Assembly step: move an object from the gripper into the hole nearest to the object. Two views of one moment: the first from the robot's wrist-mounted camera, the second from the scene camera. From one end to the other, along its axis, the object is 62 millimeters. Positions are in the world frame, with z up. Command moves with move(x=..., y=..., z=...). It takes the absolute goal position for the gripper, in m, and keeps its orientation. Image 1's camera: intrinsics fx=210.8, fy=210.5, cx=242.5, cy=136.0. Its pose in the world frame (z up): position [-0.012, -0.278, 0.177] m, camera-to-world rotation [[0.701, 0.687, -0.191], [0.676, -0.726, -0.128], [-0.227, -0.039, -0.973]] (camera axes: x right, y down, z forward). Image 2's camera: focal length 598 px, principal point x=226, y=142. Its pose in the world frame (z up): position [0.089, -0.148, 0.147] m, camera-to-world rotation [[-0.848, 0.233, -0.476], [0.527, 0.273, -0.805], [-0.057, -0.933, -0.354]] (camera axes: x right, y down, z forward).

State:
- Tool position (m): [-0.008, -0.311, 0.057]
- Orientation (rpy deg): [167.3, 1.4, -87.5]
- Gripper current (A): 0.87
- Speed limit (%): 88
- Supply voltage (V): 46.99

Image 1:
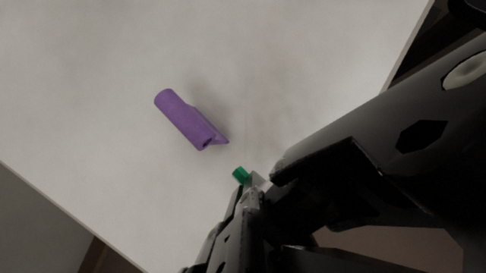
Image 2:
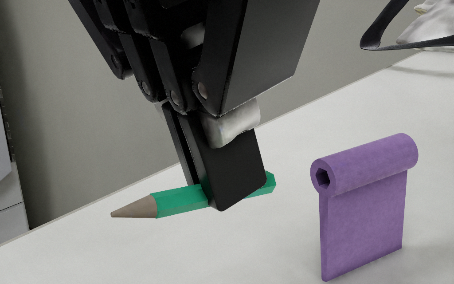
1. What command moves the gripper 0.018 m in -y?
move(x=-0.008, y=-0.329, z=0.057)

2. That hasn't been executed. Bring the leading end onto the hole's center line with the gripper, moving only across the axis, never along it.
move(x=-0.008, y=-0.314, z=0.049)
